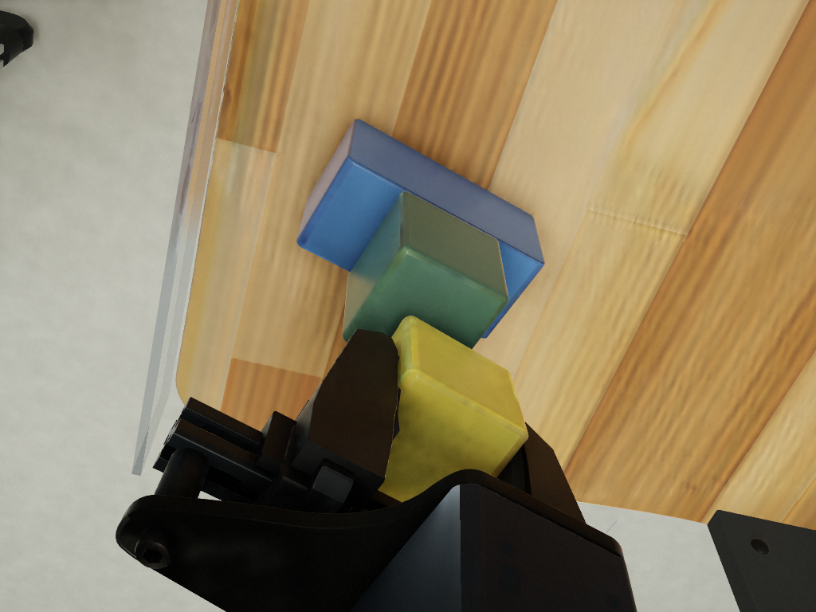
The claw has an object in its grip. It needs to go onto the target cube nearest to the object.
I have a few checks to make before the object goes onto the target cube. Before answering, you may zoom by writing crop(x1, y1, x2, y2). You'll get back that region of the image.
crop(210, 110, 650, 550)
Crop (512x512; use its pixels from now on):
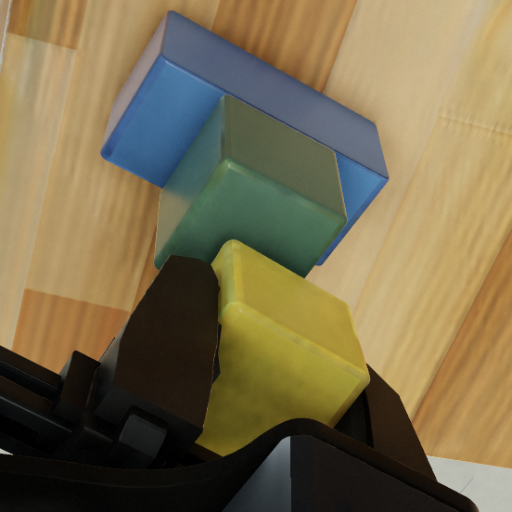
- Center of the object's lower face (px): (251, 327)
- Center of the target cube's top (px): (249, 246)
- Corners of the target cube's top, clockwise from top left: (224, 158), (351, 222), (271, 326), (150, 270)
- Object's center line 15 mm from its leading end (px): (254, 364)
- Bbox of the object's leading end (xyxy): [149, 233, 354, 415]
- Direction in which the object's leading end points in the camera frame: [-0.02, -0.38, 0.92]
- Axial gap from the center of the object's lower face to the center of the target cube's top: 9.1 mm
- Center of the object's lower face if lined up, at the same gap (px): (250, 272)
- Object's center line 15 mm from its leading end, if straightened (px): (252, 377)
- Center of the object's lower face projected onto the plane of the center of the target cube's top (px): (250, 300)
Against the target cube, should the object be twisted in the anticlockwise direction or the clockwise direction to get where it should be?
anticlockwise
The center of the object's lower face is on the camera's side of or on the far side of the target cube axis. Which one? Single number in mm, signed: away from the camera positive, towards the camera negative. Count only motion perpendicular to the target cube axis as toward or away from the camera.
13.6
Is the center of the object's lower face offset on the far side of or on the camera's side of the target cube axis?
Far side
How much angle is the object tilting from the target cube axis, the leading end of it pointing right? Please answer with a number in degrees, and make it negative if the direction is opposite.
-1.6
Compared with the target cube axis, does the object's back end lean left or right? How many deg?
1.6° right
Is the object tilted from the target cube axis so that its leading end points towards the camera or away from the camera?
Away
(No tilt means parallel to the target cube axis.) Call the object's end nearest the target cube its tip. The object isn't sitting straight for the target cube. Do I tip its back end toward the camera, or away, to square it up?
Away
